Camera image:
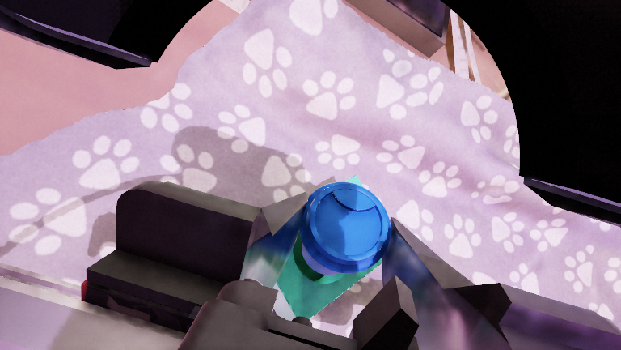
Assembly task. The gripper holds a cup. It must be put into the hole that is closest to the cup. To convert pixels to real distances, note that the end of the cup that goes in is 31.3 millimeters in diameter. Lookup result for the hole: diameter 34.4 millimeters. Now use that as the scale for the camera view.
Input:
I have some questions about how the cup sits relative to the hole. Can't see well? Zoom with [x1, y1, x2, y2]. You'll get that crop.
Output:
[240, 160, 420, 340]
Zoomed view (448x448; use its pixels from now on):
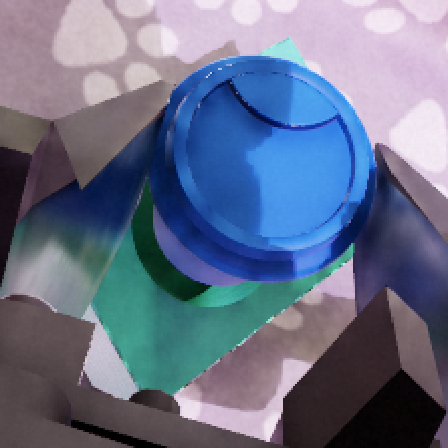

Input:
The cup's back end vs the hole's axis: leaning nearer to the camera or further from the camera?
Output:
Nearer

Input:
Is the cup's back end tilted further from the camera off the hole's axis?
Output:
No

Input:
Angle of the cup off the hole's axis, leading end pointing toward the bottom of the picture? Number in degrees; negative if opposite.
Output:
12

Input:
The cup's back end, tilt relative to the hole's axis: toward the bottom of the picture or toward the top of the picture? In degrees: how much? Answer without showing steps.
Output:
12° up

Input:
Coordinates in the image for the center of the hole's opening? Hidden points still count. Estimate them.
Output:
(209, 221)

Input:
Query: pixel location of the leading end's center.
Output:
(217, 220)

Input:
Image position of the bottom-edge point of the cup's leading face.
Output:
(232, 286)

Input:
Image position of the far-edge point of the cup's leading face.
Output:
(278, 207)

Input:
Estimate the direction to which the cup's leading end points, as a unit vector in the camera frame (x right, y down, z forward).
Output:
[-0.15, 0.44, 0.88]

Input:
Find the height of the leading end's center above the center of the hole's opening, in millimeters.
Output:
4.6

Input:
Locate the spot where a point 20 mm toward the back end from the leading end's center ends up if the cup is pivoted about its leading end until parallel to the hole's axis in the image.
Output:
(258, 213)

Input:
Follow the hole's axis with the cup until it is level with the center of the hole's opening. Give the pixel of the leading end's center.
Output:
(209, 221)

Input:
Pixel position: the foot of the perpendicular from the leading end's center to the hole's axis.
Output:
(217, 220)
